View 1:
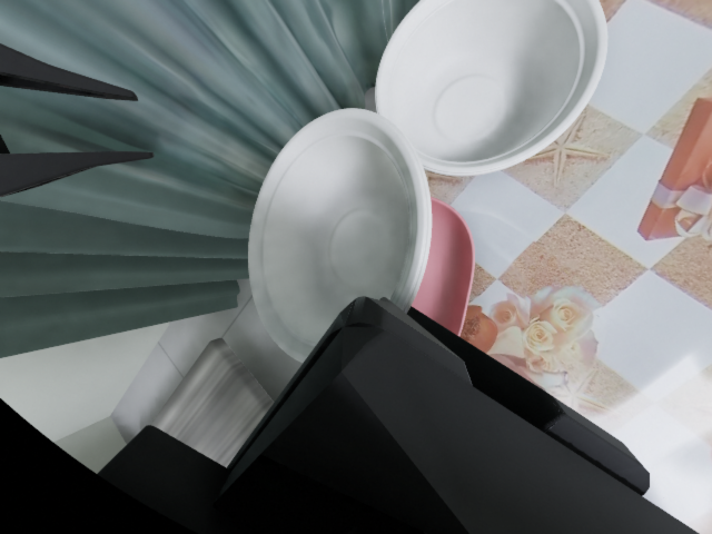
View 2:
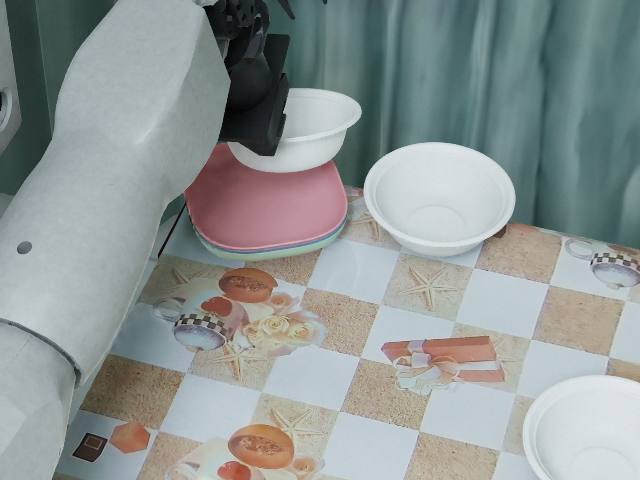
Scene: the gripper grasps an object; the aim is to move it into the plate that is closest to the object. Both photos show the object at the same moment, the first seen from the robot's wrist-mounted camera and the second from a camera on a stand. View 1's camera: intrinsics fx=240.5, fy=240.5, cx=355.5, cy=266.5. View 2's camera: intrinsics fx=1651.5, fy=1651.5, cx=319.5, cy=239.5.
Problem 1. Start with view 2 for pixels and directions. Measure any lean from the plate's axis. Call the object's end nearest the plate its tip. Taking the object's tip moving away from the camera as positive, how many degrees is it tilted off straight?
-21°
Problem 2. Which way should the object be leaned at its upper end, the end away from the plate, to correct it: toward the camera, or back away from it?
Toward the camera
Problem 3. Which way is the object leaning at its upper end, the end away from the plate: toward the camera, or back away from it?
Back away from it
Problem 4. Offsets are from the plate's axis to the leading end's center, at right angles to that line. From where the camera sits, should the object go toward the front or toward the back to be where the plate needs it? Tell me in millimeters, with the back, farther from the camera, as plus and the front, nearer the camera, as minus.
-11 mm
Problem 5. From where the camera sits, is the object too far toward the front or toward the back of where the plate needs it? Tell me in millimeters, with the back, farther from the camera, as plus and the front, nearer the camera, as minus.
+11 mm
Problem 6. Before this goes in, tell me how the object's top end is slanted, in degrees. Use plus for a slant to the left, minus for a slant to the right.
+4°
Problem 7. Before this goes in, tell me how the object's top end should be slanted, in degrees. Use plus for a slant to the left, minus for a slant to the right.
-4°
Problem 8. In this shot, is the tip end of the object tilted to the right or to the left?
It's tilted to the right.
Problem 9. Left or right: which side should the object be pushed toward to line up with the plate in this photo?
left
